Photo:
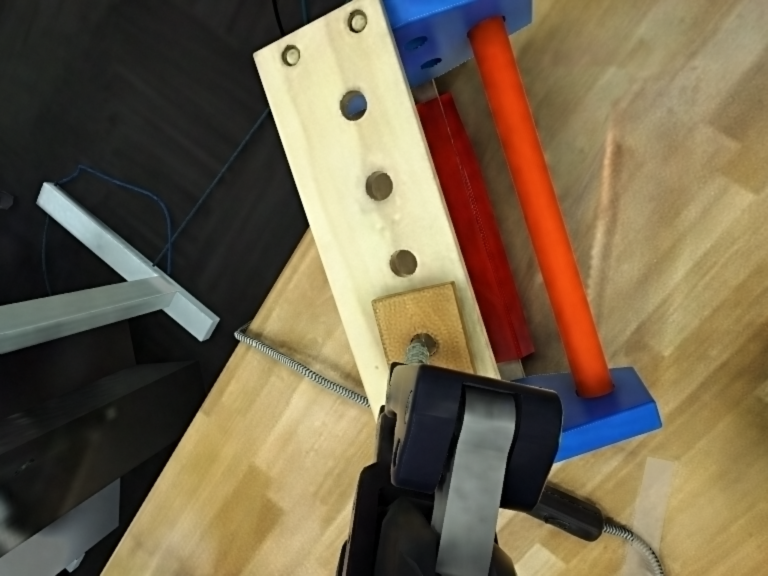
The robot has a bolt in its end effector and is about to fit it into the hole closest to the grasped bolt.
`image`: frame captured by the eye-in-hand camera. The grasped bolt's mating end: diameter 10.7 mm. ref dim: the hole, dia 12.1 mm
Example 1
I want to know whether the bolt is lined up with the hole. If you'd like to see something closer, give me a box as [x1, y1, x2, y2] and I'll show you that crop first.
[340, 290, 440, 390]
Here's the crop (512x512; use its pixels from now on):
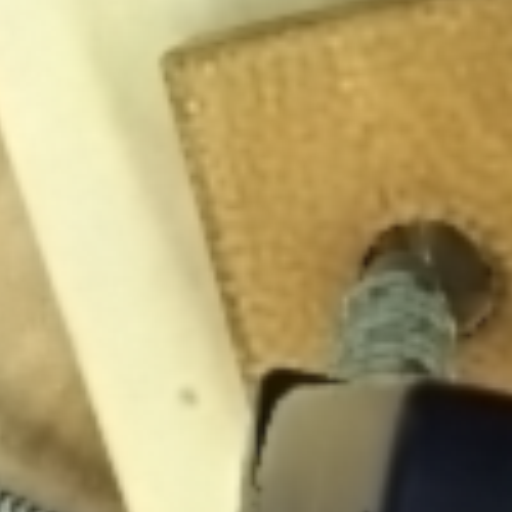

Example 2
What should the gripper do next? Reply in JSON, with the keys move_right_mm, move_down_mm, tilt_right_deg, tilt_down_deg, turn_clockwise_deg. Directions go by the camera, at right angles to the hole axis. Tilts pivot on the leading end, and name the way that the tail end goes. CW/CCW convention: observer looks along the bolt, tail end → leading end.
{"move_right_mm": 1.9, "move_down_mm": 0.8, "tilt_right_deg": -9, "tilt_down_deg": -13, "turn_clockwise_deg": 0}
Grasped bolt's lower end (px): (401, 282)
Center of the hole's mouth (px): (426, 284)
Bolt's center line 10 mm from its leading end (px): (394, 337)
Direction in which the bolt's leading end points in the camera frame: [0.13, -0.39, 0.91]
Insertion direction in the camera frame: [0.29, -0.17, 0.94]
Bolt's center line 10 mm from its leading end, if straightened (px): (376, 313)
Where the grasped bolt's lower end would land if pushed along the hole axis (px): (407, 275)
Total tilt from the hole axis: 16°
